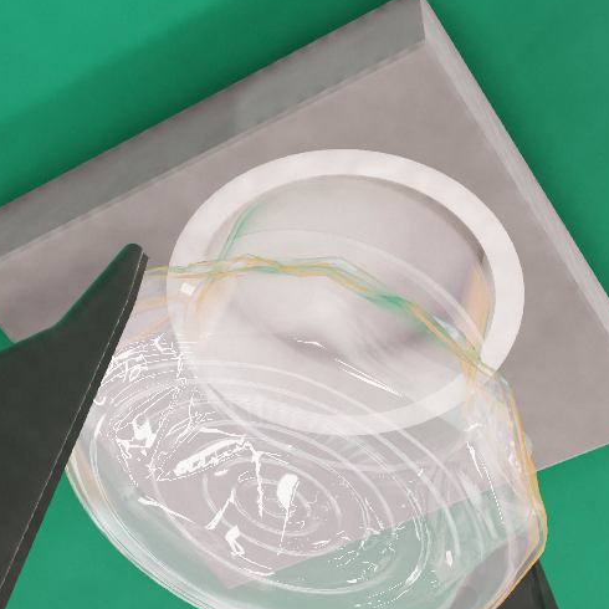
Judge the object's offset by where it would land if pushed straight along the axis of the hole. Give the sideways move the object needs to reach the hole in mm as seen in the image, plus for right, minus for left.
-2 mm
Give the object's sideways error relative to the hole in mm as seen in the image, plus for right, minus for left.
+2 mm
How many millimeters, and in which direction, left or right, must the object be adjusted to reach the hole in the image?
2 mm, left
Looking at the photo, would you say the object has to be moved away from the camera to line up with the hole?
Yes
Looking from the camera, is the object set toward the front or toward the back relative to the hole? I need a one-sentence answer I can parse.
It is set toward the front.
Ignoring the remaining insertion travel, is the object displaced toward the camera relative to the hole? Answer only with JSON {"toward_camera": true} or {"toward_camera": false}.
{"toward_camera": true}
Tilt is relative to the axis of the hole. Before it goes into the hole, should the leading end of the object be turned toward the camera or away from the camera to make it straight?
away
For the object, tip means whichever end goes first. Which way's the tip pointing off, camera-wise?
Toward the camera.
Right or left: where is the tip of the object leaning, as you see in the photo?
right
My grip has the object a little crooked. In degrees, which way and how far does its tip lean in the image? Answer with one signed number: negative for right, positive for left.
-15°
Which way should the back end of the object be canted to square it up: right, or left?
It should be canted right.
